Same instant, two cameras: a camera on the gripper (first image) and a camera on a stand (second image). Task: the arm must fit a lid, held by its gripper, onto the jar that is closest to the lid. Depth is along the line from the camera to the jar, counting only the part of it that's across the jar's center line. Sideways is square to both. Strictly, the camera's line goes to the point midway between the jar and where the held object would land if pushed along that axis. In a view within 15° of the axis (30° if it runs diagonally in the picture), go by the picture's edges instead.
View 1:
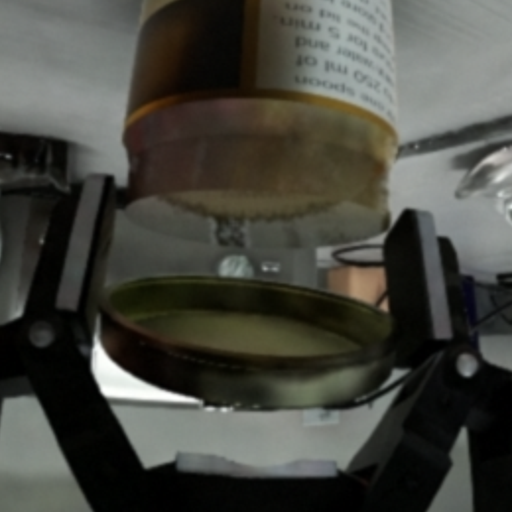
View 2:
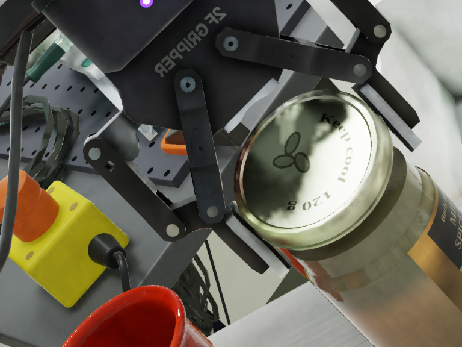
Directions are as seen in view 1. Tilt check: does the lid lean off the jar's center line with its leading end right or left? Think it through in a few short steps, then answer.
Leading end at (251, 307)
10 mm back along its center line: (246, 345)
If it were straight, that would be at (249, 347)
The difference has a component of 2.6 px left
At about 4.06 px/mm, that's 2.6 / 4.06 = 0.6 mm
Its rear end leans asin(0.6 / 10) = 3° that way, so its leading end points right
Answer: right

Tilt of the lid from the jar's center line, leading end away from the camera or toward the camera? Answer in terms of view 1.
toward

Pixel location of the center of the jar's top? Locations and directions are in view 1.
(257, 225)

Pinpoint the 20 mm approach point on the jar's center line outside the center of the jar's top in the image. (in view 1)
(253, 304)

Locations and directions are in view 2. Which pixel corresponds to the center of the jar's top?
(344, 201)

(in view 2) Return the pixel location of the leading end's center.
(316, 173)

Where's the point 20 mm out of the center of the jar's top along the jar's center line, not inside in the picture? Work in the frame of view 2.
(317, 173)

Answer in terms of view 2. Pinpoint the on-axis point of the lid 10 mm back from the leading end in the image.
(305, 162)

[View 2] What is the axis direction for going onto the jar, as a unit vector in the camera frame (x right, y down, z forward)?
[0.61, 0.63, 0.48]

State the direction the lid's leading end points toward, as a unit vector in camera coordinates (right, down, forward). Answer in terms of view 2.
[0.51, 0.45, 0.74]

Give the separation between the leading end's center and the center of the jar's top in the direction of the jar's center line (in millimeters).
20.8

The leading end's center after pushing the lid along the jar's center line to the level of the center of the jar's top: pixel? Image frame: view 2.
(343, 202)

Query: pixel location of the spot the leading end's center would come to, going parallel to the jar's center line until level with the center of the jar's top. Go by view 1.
(255, 226)
